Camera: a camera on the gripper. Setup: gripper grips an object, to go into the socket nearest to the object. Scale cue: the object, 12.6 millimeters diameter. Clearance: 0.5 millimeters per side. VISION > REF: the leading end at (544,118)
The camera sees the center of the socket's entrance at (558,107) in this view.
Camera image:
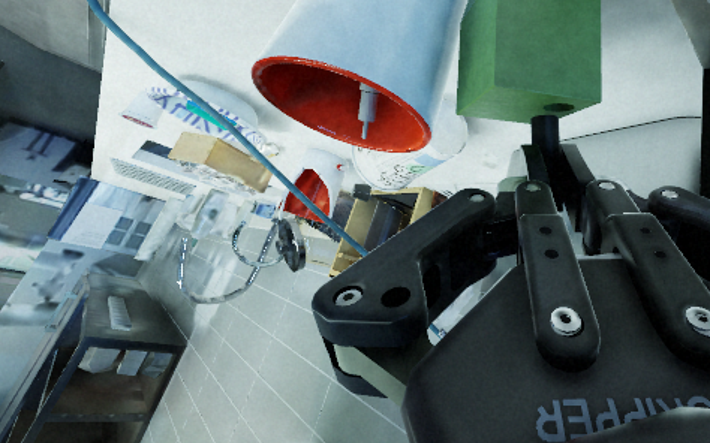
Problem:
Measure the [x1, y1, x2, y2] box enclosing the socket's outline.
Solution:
[542, 103, 574, 111]
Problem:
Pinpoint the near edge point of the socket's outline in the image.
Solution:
(559,103)
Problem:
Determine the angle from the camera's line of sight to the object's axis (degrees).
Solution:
76.5
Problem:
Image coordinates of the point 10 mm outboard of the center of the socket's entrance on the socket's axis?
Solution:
(558,130)
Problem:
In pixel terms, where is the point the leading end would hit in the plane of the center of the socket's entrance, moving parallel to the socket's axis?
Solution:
(544,111)
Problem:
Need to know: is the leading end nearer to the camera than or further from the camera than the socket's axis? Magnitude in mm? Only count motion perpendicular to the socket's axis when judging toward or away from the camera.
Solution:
Hard to tell from this view: somewhere between 0.0 mm and 10.0 mm further. I'd look again from closer, or from another side.
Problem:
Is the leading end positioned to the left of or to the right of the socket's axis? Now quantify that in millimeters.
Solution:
6.1 mm left
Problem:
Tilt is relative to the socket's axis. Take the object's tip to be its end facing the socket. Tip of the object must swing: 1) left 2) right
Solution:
2
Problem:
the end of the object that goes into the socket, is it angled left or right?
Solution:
left
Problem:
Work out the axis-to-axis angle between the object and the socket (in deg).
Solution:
3.2
